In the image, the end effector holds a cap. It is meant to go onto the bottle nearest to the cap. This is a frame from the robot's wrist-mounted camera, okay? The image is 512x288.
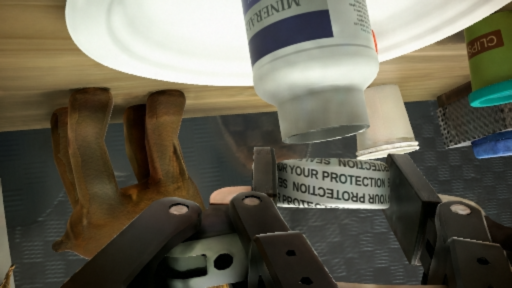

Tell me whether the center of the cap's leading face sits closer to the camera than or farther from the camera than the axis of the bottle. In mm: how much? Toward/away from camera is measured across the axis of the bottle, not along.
Can't tell exactly from this view: somewhere between 15.0 mm closer and 4.0 mm closer. A closer look or another angle would help.

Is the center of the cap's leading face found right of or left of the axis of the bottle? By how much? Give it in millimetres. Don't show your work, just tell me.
Left, 0.2 mm

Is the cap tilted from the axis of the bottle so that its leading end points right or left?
Right

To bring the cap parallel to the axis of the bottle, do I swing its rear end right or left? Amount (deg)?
Right, 9.9°

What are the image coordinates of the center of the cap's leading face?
(330, 162)

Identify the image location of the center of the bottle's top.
(325, 134)

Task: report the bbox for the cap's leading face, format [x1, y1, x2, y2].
[274, 157, 387, 167]

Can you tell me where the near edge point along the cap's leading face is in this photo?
(329, 157)

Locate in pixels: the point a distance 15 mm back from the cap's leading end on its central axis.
(330, 206)

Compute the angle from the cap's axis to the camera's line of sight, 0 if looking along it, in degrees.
85.3°

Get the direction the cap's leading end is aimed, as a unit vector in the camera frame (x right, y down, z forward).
[0.02, -0.99, 0.12]

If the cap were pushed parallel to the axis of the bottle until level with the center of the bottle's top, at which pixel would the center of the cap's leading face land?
(325, 132)

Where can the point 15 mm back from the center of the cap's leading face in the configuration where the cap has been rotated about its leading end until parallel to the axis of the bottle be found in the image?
(337, 206)
